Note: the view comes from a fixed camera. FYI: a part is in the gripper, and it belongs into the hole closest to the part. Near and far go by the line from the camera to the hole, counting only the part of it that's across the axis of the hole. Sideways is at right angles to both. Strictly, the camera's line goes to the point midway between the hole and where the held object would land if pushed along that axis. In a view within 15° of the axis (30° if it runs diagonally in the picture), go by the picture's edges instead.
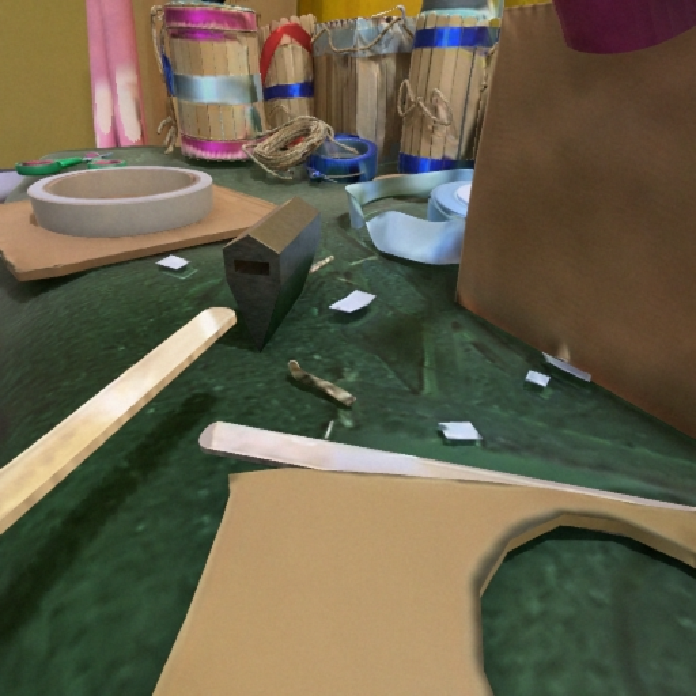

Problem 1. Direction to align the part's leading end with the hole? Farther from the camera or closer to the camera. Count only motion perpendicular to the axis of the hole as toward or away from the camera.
Farther

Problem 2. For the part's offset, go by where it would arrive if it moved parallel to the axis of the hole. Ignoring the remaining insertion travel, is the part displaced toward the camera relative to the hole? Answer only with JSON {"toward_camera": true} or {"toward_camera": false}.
{"toward_camera": true}

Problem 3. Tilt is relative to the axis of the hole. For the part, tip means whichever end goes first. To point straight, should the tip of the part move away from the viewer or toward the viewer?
away

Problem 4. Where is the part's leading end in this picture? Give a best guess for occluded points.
(226, 311)

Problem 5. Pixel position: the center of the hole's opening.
(251, 267)

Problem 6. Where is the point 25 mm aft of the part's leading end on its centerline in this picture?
(160, 365)

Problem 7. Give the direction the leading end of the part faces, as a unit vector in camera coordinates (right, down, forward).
[0.35, -0.52, 0.77]

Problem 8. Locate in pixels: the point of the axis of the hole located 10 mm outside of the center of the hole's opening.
(239, 280)

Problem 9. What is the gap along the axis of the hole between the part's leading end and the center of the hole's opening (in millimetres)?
30.6

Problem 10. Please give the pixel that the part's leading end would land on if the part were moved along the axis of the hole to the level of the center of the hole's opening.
(267, 267)

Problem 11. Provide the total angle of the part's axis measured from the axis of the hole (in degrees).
9
